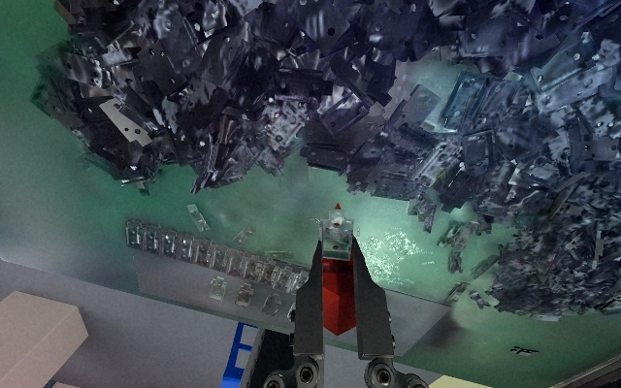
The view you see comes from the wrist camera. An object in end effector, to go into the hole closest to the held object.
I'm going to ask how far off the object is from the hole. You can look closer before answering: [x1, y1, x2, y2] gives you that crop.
[260, 180, 370, 290]
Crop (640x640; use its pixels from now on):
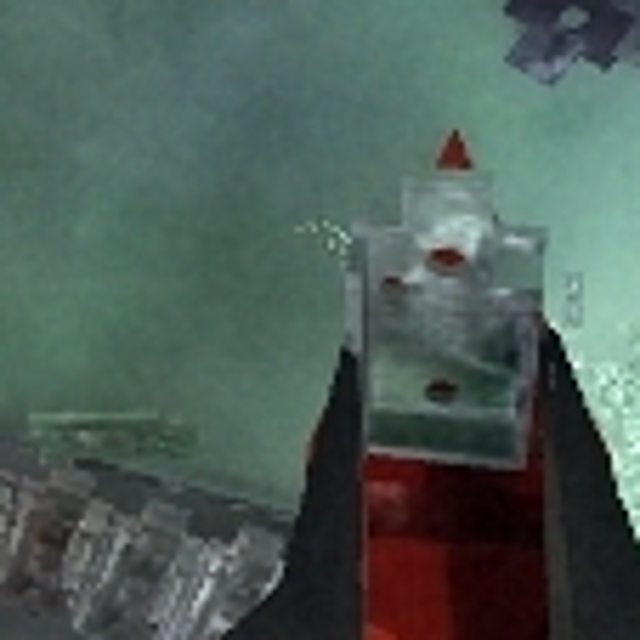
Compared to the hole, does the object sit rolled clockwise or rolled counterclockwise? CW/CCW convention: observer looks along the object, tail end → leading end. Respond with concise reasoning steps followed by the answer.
Across its leading end, its midline runs from [356, 426] to [527, 446]
Matched to the hole, that would run from [355, 432] to [527, 439]
So it's rolled about 5° clockwise
Answer: clockwise
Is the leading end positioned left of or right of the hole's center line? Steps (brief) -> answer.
Leading end at [441, 436], hole at [459, 514]
Gap along the axis ≈ 8.9 mm
Pushed straight in, it lands at [439, 493]
Its miss has a component of 21.7 px left
Scale that way ≈ 9.05 px/mm
Offset = 21.7 / 9.05 = 2.4 mm
Answer: left
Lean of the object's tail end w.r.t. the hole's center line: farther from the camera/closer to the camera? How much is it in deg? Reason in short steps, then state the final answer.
Leading end at [441, 436]
30 mm back along its center line: [445, 250]
If it were straight, that would be at [448, 214]
The difference has a component of 33.0 px closer to the camera
At about 6.3 px/mm, that's 33.0 / 6.3 = 5.2 mm
Its tail end leans asin(5.2 / 30) = 10° that way, so its leading end points farther from the camera
Answer: closer, 10 deg
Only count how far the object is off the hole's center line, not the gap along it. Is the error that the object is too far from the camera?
Yes
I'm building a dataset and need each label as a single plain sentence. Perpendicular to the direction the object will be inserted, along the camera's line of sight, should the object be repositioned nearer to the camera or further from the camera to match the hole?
It should be repositioned nearer to the camera.
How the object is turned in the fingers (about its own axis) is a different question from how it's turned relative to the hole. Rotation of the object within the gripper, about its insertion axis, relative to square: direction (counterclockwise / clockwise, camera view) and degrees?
clockwise, 8°
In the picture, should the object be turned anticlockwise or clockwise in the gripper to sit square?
anticlockwise
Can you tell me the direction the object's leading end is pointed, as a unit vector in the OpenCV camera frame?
[0.05, 0.76, 0.65]
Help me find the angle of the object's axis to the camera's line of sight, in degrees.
35 deg
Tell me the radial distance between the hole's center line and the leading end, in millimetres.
3.7 mm
